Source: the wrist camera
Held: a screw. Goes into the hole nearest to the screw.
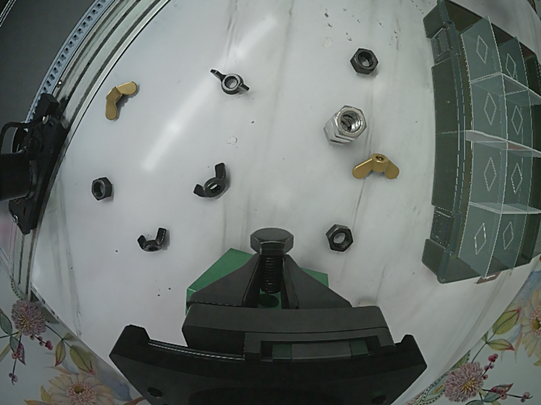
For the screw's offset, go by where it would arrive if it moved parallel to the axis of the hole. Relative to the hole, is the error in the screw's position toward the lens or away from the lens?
Toward the lens

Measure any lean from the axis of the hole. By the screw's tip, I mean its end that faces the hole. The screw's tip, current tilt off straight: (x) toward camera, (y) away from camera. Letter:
y

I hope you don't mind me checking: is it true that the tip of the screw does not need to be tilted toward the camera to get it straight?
No

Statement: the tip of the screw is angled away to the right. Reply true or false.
true

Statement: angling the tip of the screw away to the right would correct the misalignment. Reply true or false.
false
